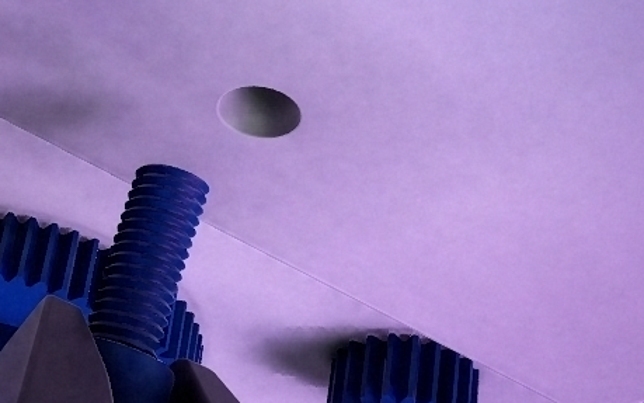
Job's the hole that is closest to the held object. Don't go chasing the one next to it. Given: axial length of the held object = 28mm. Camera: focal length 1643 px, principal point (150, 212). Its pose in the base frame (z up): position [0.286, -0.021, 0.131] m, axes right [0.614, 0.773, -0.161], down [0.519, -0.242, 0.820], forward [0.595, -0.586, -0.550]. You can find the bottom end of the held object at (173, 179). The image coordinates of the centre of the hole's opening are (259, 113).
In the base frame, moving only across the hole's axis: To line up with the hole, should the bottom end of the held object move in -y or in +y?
+y
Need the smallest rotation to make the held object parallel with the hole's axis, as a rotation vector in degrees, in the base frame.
[-15, -6, 0]
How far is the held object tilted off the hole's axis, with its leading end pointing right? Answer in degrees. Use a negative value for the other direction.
+7.3
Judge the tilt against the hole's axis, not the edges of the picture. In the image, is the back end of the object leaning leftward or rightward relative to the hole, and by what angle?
Leftward, 7.3°
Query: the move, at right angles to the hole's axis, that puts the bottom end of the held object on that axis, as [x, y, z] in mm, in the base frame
[5.8, 5.4, 0.0]
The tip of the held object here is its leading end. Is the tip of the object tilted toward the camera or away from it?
toward
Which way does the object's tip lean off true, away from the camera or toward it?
Toward
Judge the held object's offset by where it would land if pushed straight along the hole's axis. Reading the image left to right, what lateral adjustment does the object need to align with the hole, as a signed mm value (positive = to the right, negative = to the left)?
+8 mm
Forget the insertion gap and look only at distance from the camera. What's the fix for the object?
Move it away from the camera.
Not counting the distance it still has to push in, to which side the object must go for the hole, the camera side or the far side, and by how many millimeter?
To the far side, 1 mm.
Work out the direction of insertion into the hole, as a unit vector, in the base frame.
[0.00, 0.00, -1.00]
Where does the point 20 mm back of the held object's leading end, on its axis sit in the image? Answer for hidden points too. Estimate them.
(116, 354)
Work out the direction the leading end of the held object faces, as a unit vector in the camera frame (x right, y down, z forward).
[0.30, -0.90, 0.31]
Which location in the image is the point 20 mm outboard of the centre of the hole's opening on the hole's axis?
(235, 265)
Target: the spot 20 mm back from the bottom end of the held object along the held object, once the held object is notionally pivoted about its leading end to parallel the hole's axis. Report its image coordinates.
(142, 342)
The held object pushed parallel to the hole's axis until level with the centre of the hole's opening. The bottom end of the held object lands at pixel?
(188, 97)
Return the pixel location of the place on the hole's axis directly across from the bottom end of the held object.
(246, 195)
